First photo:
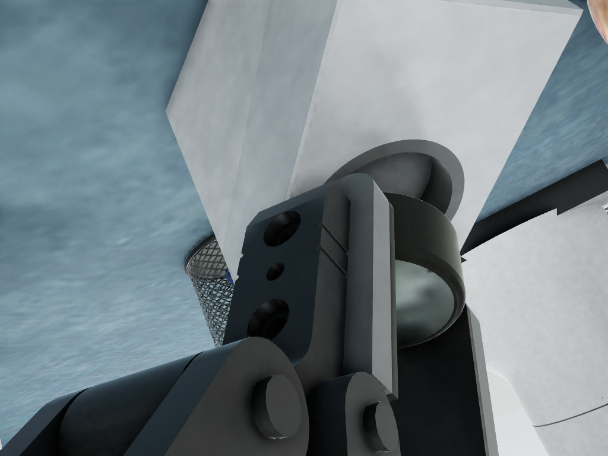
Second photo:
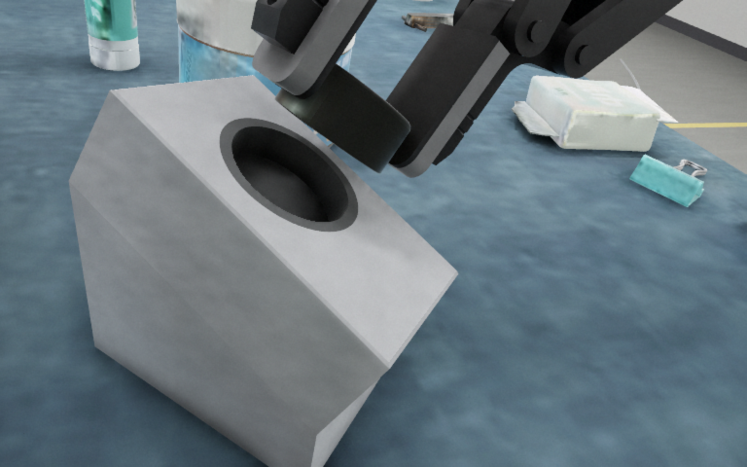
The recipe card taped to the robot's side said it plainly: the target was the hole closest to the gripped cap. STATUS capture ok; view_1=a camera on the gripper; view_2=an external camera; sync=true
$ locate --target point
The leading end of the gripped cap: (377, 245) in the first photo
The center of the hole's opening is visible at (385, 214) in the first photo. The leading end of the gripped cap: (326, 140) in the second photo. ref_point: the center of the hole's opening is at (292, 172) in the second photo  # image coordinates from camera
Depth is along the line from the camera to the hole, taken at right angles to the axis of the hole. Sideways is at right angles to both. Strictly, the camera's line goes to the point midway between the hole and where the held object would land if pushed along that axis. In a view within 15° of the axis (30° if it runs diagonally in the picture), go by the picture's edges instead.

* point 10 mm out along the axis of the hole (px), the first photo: (407, 247)
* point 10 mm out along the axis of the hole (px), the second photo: (315, 140)
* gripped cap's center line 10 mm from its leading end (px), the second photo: (351, 105)
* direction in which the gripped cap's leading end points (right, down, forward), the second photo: [-0.60, 0.80, 0.09]
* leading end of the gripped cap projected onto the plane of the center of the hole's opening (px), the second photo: (306, 166)
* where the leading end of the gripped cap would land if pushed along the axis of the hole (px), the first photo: (358, 216)
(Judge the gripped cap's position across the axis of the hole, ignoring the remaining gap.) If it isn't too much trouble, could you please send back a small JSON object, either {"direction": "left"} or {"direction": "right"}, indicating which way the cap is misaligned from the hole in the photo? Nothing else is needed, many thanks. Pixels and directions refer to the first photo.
{"direction": "left"}
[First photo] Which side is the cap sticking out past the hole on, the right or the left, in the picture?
left
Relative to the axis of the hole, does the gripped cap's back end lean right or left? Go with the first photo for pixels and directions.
left
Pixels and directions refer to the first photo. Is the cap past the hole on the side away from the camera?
No
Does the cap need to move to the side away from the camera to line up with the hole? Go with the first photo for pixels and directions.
Yes
